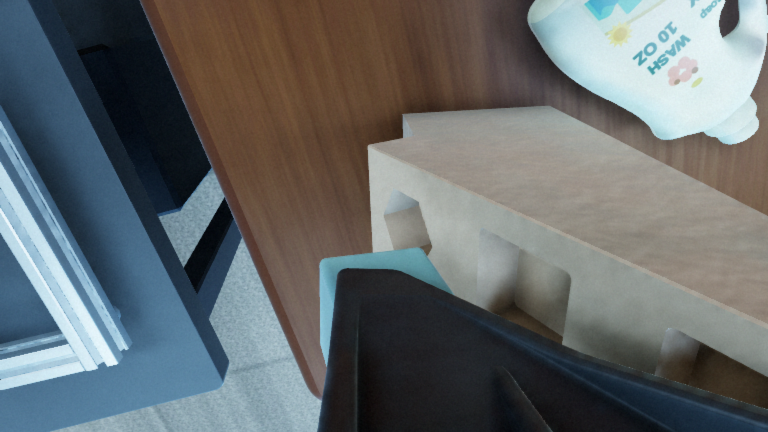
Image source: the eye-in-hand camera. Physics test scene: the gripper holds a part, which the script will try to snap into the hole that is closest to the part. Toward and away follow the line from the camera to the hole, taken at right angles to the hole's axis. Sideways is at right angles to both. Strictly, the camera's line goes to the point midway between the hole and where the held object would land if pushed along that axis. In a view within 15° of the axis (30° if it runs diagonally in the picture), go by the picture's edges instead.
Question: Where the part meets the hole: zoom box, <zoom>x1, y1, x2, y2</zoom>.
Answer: <zoom>210, 32, 610, 432</zoom>
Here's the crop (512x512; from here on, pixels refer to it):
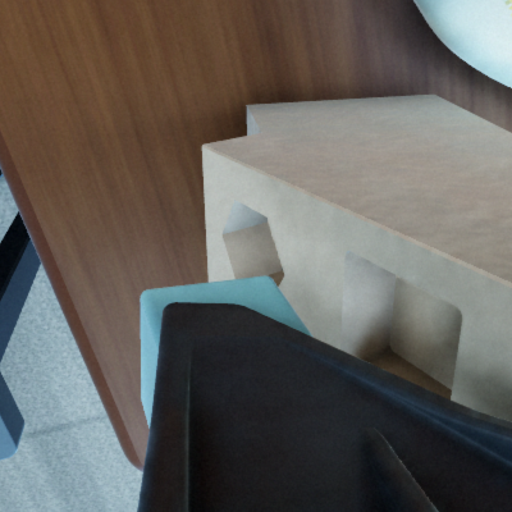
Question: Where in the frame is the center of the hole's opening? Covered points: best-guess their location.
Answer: [392, 345]
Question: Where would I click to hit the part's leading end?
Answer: [289, 368]
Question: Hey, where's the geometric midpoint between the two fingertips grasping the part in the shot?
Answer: [203, 369]
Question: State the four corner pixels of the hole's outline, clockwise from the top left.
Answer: [345, 248], [463, 310], [442, 451], [338, 371]
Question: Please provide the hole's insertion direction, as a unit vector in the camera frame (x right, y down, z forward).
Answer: [0.86, -0.24, 0.46]
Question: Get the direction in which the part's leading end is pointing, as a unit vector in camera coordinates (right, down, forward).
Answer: [0.95, -0.09, 0.29]
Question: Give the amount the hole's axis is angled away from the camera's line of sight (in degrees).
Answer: 52°
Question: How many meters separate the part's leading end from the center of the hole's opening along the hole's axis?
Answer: 0.0194 m
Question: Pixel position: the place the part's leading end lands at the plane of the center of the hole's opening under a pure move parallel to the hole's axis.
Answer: [375, 332]
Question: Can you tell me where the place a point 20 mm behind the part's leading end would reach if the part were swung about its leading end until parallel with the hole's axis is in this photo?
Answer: [183, 412]
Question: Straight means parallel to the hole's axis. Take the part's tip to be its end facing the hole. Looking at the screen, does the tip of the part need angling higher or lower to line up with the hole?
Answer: Higher
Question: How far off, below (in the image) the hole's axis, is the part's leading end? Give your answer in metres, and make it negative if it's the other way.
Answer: -0.0032
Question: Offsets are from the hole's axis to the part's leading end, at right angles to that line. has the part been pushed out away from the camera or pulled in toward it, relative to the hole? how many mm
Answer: pushed out away from the camera, 2.6 mm
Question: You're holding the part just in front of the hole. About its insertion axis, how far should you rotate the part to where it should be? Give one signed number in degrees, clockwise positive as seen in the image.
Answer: -5°
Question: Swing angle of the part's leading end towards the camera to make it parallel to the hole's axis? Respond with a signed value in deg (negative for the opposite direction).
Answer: -7
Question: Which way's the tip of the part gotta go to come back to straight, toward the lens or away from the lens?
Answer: Away
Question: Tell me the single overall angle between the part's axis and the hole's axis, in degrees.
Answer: 14°
